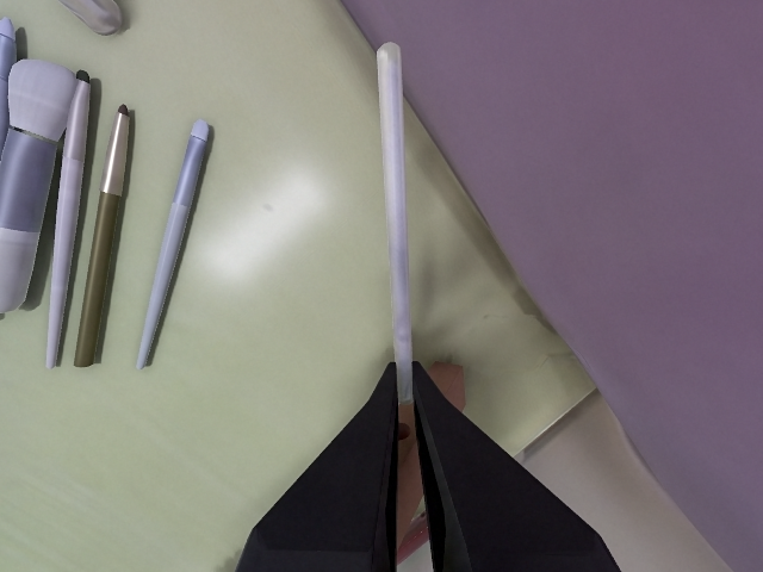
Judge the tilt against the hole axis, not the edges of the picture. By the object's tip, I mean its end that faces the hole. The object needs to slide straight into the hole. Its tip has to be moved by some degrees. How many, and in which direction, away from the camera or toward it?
7.1 degrees, toward the camera.

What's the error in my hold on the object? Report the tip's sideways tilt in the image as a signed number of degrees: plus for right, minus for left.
-3.2°

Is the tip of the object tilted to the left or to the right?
The tip is tilted to the left.

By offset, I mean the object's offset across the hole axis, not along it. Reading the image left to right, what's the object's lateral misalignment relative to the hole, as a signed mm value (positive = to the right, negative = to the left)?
+5 mm

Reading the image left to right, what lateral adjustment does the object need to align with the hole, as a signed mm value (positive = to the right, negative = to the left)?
-5 mm
